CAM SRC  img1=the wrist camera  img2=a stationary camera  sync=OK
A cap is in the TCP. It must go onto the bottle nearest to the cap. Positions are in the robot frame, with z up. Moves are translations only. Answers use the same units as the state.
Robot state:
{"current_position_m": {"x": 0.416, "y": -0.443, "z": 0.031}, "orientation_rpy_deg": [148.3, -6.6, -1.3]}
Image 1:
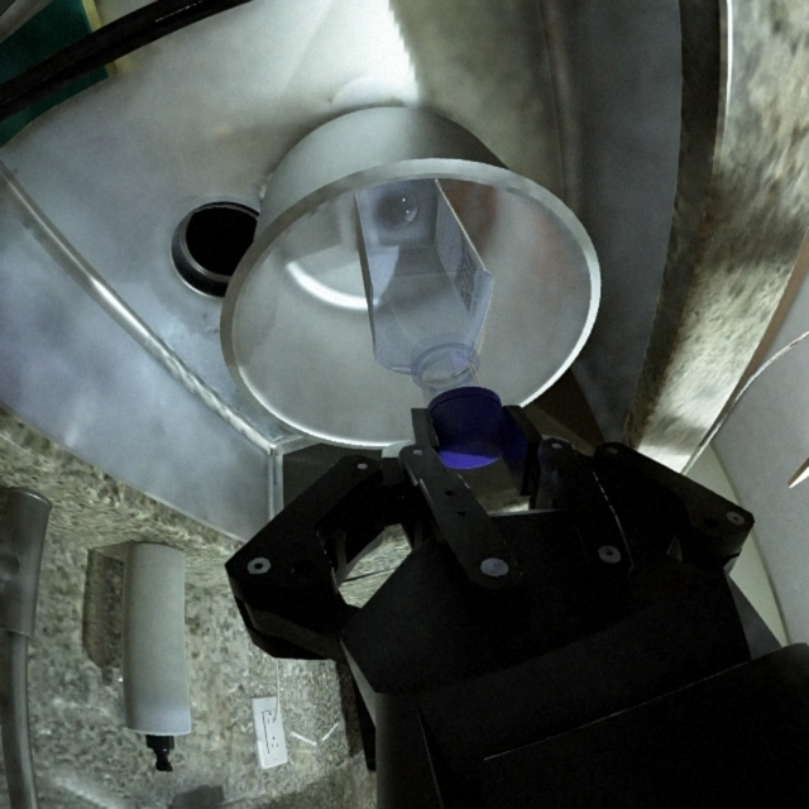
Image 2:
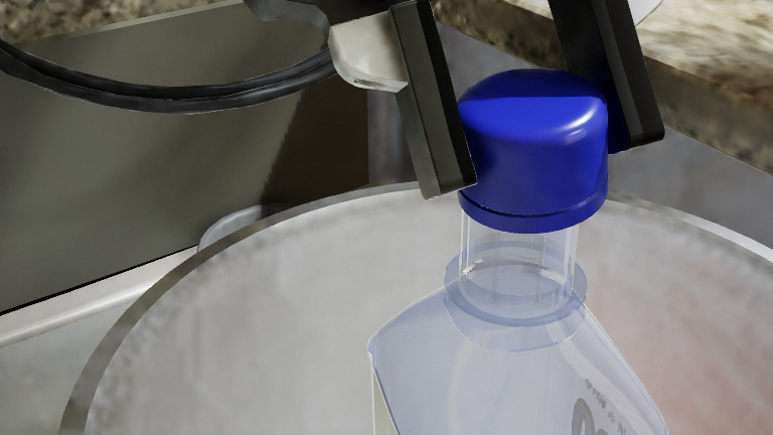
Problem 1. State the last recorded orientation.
[148.3, -6.6, -1.3]
